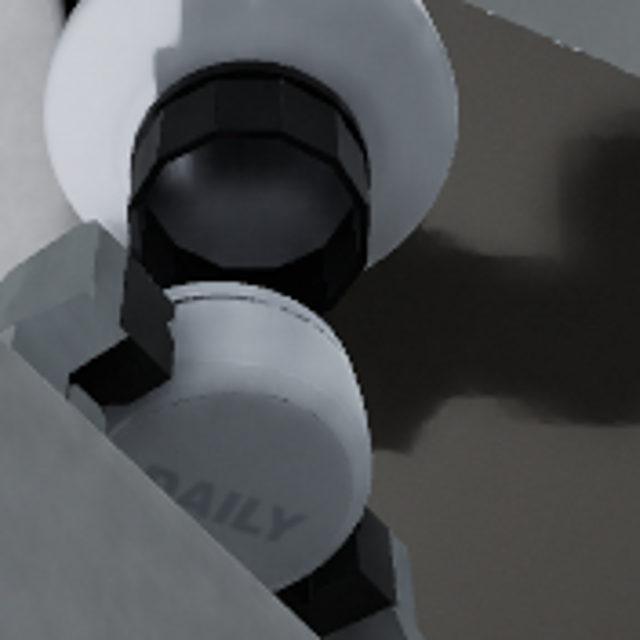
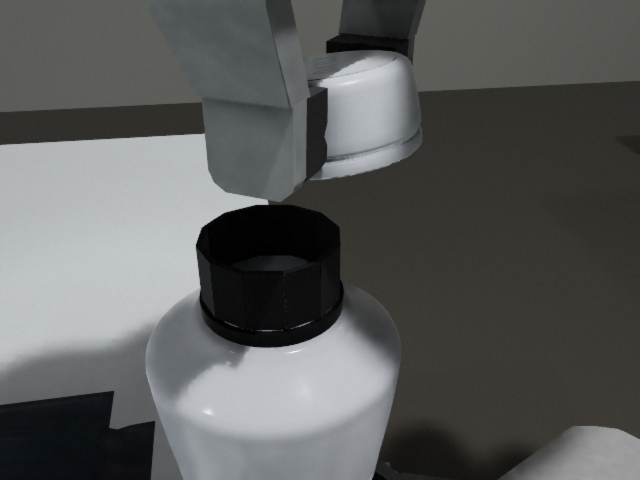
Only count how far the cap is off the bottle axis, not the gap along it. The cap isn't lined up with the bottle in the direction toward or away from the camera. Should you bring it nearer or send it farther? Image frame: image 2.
Nearer
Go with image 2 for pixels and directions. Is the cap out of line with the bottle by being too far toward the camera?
No
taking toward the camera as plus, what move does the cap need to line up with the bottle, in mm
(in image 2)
+2 mm
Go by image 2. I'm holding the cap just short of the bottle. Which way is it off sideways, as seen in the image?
Right.
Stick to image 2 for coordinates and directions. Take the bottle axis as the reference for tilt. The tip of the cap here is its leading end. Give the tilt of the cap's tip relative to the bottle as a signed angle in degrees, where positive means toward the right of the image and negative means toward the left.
+7°
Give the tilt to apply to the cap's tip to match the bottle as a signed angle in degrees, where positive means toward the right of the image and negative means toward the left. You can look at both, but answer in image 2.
-7°
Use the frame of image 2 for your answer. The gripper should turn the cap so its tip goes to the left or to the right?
So the tip goes to the left.
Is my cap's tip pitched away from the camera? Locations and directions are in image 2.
No.
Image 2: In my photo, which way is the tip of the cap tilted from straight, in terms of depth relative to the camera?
Toward the camera
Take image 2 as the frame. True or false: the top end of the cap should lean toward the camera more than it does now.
True
